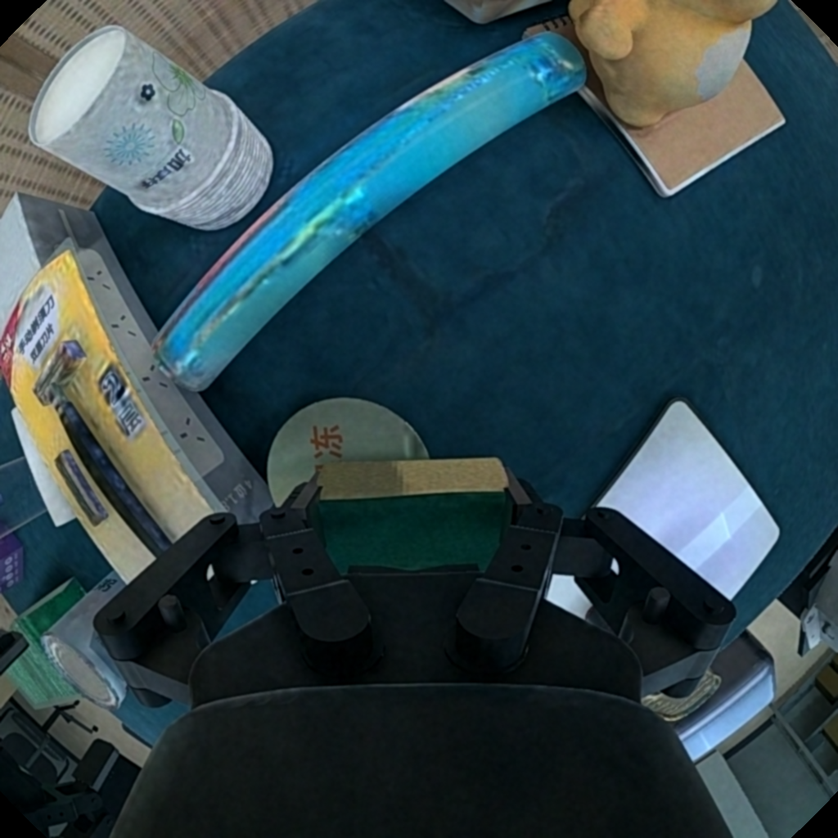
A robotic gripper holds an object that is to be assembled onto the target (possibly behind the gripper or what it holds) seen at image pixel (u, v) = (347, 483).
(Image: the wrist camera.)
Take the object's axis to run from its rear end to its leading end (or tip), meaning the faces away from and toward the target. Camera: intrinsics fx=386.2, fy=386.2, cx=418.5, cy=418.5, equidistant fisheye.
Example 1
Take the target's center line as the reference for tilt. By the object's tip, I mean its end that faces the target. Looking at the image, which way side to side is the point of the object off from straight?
Left

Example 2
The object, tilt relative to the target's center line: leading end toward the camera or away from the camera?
toward

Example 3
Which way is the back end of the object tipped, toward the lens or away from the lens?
Away from the lens

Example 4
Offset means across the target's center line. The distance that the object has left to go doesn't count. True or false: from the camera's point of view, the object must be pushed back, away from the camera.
False

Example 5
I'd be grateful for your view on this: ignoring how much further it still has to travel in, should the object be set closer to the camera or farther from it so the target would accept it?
closer
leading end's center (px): (417, 557)
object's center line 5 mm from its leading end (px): (417, 565)
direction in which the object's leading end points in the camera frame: [-0.03, -0.42, 0.91]
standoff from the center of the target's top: 1.26 cm
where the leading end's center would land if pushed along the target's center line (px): (417, 544)
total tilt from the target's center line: 12°
